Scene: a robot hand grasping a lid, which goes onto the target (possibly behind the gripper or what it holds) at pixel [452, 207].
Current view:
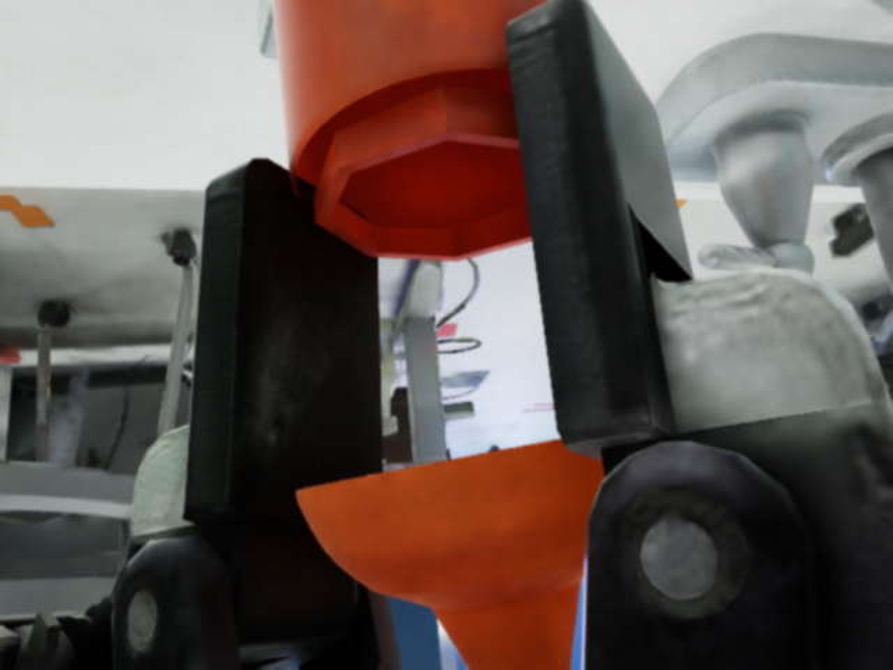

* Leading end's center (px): [477, 451]
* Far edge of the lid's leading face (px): [476, 452]
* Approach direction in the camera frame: [-0.09, -0.95, 0.30]
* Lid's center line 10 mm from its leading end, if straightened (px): [489, 558]
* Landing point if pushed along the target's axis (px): [451, 207]

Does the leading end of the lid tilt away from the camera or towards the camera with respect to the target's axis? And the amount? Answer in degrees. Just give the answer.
8.0° towards

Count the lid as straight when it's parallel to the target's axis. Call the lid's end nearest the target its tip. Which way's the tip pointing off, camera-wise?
Toward the camera.

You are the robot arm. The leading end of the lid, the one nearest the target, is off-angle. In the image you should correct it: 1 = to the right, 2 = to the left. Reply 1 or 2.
1

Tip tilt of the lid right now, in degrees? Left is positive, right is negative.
+3.5°
